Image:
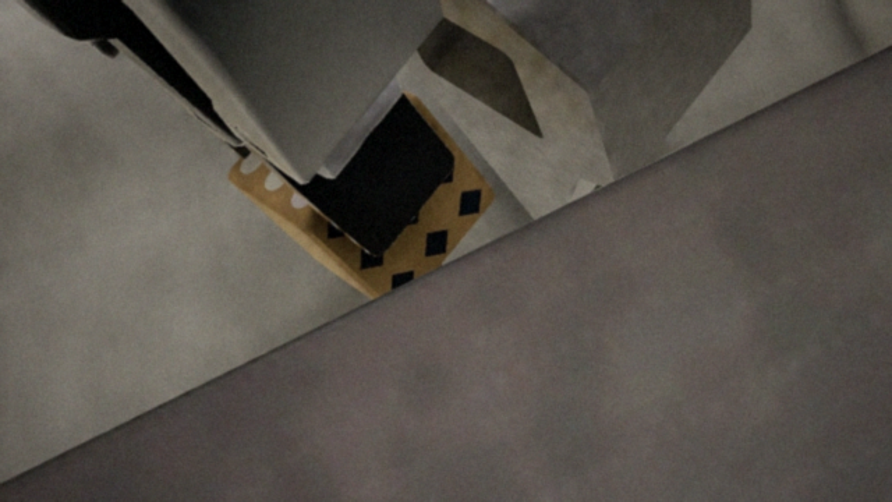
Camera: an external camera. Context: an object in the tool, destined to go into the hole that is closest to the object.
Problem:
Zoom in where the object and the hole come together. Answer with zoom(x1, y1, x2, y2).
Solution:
zoom(240, 0, 600, 360)
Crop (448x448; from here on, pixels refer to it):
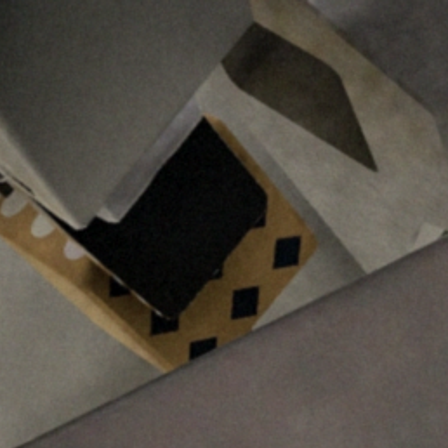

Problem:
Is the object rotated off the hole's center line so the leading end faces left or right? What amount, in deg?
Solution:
Right, 1°

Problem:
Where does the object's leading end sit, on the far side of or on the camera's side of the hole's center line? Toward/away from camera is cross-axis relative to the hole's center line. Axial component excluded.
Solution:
Camera's side

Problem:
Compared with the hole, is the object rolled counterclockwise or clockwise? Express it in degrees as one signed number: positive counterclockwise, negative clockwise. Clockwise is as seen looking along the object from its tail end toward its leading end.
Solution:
22

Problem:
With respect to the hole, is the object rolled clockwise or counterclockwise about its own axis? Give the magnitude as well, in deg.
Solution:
Counterclockwise, 22°
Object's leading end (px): (217, 155)
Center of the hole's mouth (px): (279, 78)
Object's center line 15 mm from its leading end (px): (151, 233)
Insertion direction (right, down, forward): [0.62, -0.77, 0.12]
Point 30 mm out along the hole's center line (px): (151, 232)
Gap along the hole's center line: 16 mm
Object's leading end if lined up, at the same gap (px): (213, 157)
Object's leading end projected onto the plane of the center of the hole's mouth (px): (284, 75)
